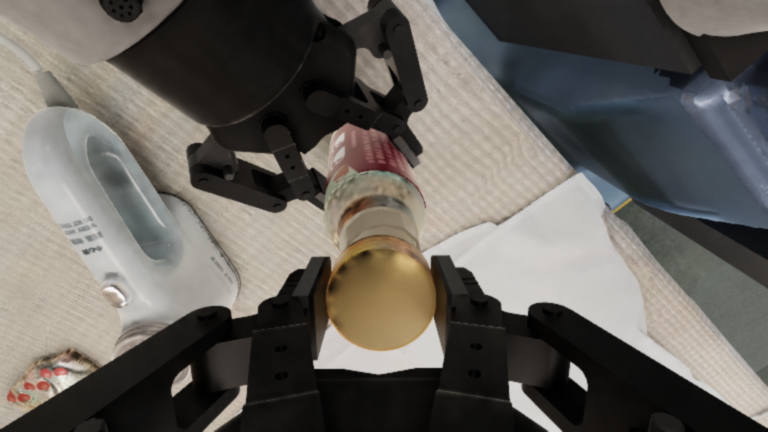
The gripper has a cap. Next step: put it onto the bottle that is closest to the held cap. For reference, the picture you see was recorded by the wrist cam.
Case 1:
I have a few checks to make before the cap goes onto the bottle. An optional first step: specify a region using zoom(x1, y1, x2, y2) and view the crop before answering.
zoom(260, 230, 450, 420)
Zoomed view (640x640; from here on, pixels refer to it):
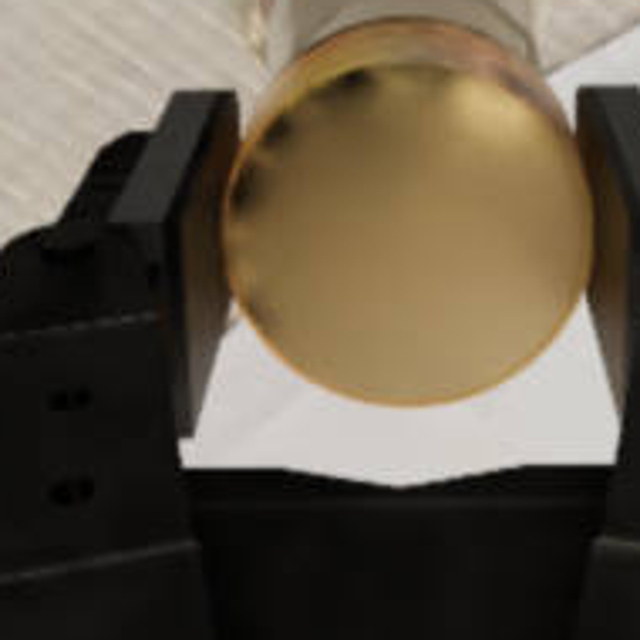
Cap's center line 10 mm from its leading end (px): (408, 212)
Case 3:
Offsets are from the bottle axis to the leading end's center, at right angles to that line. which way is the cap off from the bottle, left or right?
left
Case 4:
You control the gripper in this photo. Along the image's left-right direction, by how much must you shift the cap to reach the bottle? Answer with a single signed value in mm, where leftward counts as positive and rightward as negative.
-2.1 mm
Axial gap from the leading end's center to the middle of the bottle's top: 14.6 mm
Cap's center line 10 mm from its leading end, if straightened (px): (417, 231)
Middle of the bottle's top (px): (412, 97)
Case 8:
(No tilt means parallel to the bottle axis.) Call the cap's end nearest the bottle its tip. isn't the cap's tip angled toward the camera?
no
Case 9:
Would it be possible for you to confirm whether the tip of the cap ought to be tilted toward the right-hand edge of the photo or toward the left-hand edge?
It ought to be tilted toward the left-hand edge.
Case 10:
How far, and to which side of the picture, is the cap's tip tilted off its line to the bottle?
4° to the right
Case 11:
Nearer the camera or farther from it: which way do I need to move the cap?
Nearer the camera.
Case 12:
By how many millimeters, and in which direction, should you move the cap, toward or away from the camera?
1.7 mm toward the camera
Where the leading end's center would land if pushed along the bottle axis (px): (398, 110)
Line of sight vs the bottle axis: 34 deg
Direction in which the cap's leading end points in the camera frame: [0.00, -0.22, 0.98]
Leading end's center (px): (409, 178)
